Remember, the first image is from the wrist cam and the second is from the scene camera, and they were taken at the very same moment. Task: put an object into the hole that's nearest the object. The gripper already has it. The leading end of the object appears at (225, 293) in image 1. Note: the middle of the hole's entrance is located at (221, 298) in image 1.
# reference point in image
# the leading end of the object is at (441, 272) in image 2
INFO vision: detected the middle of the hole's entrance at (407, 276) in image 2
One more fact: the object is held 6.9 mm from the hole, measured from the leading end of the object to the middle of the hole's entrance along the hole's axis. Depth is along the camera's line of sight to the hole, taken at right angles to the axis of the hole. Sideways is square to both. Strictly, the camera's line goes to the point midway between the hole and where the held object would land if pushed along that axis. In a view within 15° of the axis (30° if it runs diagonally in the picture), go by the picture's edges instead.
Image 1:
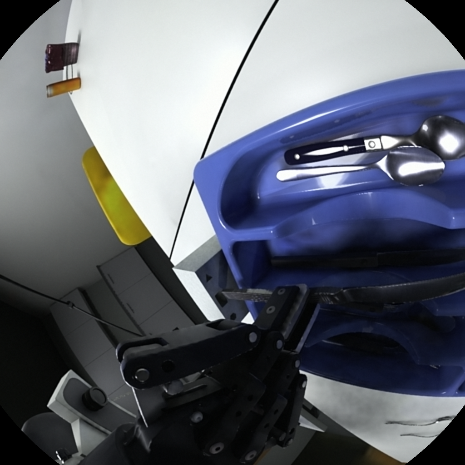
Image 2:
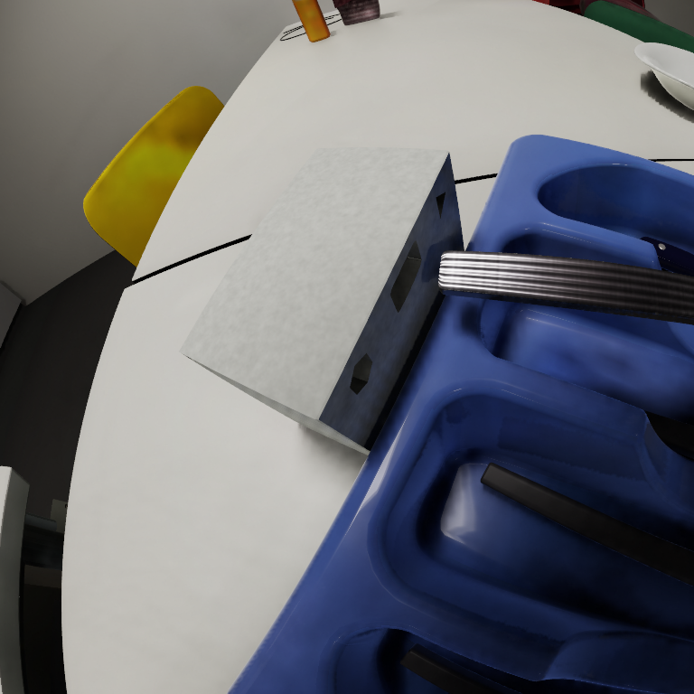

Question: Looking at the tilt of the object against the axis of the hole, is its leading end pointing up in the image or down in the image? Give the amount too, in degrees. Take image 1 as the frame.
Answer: down, 5°
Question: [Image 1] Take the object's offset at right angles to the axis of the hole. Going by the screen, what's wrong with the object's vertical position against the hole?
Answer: It's high
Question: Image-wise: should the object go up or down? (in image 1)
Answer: Down
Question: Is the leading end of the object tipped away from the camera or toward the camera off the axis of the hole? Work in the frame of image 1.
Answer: away
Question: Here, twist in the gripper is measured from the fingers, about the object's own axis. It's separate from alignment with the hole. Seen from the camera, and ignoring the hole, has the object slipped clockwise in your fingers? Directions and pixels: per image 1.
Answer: No
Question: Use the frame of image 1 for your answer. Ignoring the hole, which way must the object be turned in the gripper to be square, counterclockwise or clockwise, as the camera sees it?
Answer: It must be turned clockwise in the gripper.
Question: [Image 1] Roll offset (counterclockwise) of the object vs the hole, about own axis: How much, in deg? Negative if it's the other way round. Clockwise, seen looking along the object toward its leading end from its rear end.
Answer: 10
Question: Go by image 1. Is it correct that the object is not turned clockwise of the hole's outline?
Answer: Yes
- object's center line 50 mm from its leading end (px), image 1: (258, 295)
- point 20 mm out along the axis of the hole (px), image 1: (234, 302)
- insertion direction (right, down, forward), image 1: [-0.66, 0.08, 0.74]
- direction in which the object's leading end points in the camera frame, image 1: [-0.57, 0.21, 0.79]
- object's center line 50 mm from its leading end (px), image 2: (623, 290)
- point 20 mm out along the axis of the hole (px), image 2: (481, 293)
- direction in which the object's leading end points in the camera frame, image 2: [-0.89, -0.11, 0.43]
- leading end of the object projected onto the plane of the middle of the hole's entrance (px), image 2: (417, 267)
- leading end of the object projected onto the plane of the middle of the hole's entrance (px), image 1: (221, 292)
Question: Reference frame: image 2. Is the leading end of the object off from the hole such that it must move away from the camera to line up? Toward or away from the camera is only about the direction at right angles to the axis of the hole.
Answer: no
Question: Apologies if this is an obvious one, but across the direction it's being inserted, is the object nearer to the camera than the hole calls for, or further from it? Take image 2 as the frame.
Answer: further
